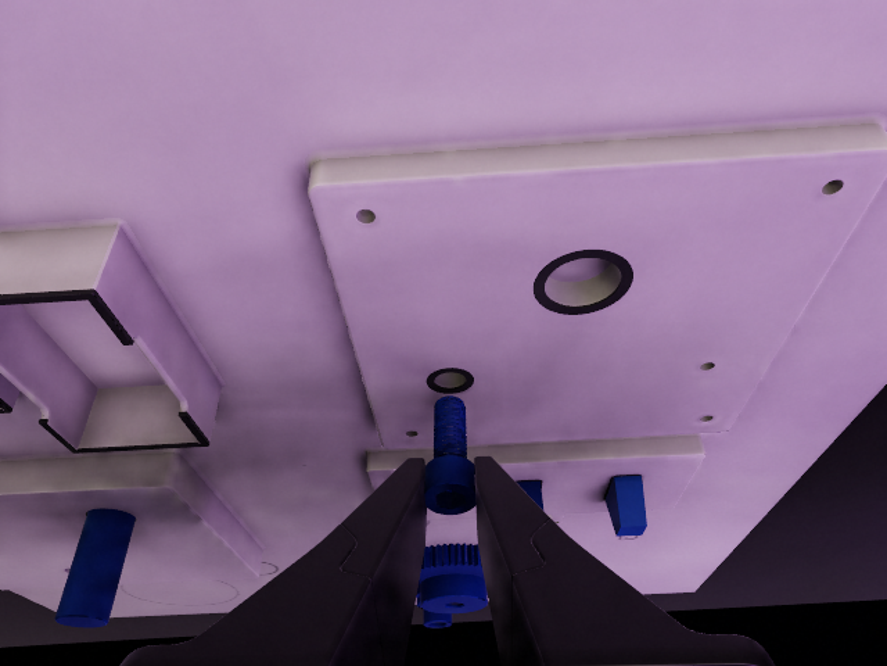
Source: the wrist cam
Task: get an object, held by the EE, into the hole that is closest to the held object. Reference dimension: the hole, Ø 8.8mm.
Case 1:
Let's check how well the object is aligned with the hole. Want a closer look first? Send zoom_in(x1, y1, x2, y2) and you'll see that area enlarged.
zoom_in(330, 310, 560, 540)
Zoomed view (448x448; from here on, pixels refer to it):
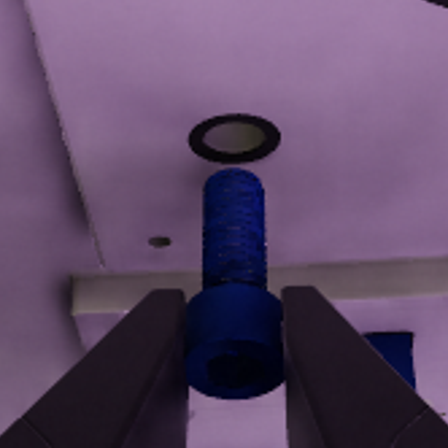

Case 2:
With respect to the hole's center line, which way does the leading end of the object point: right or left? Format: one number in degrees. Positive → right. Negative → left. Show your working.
Leading end at (233, 188)
20 mm back along its center line: (234, 312)
If it were straight, that would be at (239, 329)
The difference has a component of 4.1 px left
At about 8.17 px/mm, that's 4.1 / 8.17 = 0.5 mm
Its back end leans asin(0.5 / 20) = 1° that way, so its leading end points right
Answer: 1

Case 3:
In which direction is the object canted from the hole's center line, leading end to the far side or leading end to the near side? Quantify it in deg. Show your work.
If it were straight, the object would be seen about 60° from end-on
It's seen about 48° from end-on
Its back end leans 60 - 48 = 12° to the near side, so its leading end points to the far side
Answer: far side, 12°

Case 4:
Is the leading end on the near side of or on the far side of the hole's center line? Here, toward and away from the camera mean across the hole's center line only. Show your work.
Leading end at (233, 188), hole at (234, 139)
Gap along the axis ≈ 9.9 mm
Pushed straight in, it lands at (231, 126)
Its miss has a component of 13.6 px to the near side
Scale that way ≈ 3.9 px/mm
Offset = 13.6 / 3.9 = 3.5 mm
Answer: near side
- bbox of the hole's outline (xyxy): [203, 122, 265, 156]
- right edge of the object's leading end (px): (264, 188)
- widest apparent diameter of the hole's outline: 63 px
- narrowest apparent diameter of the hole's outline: 33 px
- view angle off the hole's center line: 58°
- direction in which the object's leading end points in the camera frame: [0.00, -0.66, 0.75]
